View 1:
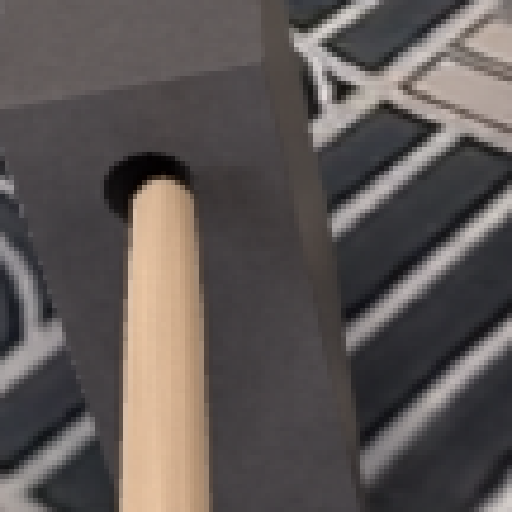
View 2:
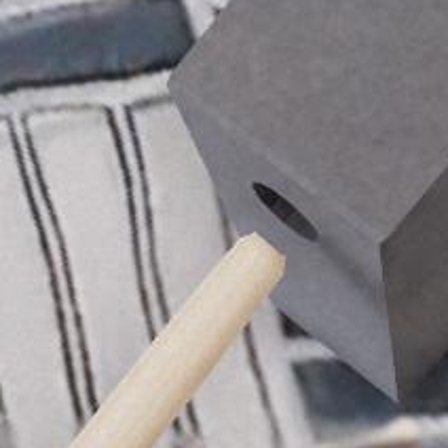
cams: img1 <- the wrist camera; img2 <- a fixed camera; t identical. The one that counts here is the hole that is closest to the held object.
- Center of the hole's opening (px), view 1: (150, 190)
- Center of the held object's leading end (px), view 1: (163, 192)
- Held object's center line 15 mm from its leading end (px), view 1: (164, 382)
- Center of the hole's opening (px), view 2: (286, 212)
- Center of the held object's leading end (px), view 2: (270, 245)
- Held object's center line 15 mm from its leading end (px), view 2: (143, 406)
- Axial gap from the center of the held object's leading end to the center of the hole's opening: 3 mm
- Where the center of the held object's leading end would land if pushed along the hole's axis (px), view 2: (296, 213)
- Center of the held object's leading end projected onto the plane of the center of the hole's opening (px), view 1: (163, 166)

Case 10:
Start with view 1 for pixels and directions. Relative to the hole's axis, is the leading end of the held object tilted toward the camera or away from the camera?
Toward

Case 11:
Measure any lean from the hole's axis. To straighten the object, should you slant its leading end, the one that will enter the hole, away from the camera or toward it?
away

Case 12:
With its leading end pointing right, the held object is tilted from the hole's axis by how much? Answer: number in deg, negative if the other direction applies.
0

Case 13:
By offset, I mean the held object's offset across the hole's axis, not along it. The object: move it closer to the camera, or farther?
Farther
